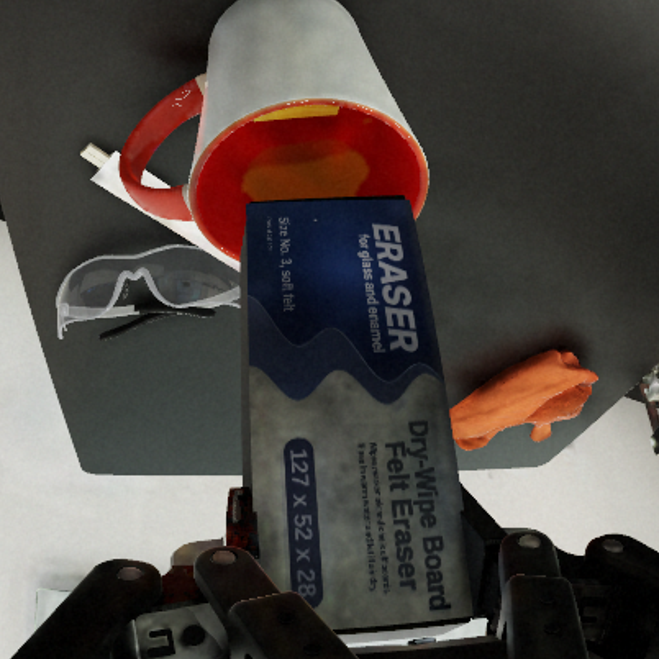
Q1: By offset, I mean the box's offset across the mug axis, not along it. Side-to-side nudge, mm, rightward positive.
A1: -1.6 mm
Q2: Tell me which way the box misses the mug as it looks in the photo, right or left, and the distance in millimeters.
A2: Right, 1.6 millimeters
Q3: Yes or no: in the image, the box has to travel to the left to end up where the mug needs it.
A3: Yes
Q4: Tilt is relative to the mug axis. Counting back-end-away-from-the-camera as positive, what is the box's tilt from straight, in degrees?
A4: 2.0 degrees
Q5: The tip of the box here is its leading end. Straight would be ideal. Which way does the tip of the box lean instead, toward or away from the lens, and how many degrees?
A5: Toward the lens, 2.0°
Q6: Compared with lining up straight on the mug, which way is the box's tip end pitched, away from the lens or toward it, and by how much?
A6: Toward the lens, 2.0°
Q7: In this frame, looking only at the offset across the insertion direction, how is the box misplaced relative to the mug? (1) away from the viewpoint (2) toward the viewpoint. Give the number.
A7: 2
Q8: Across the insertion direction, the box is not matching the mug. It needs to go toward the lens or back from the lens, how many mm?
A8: Back from the lens, 11.8 mm.
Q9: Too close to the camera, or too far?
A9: Too close.
